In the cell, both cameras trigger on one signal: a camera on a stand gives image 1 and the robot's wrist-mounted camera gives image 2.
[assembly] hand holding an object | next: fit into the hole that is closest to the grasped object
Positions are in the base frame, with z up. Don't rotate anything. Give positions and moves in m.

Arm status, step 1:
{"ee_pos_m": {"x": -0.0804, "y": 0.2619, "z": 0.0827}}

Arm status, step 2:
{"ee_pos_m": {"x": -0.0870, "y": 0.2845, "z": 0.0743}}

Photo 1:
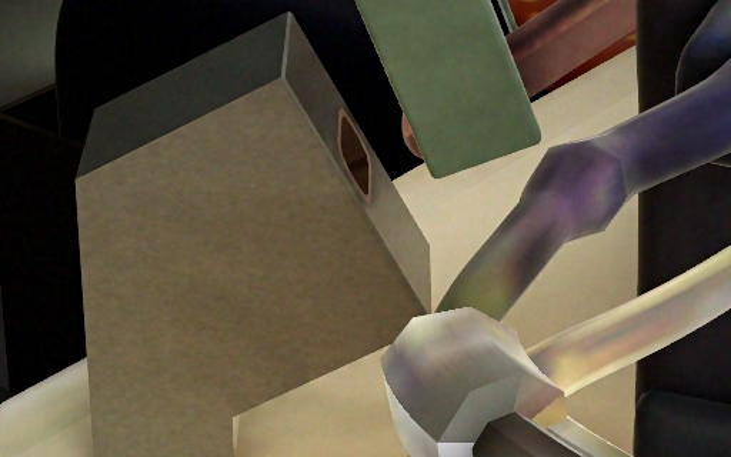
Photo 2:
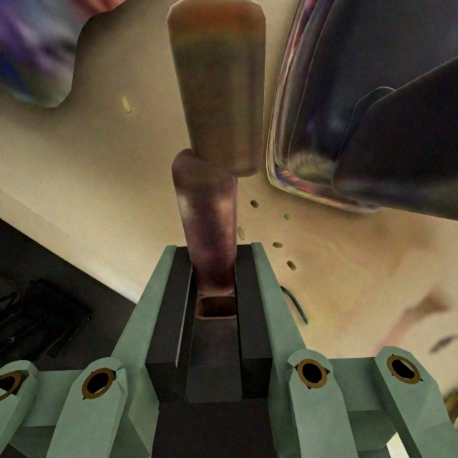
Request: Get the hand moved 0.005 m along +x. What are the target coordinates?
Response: {"x": -0.0820, "y": 0.2845, "z": 0.0743}
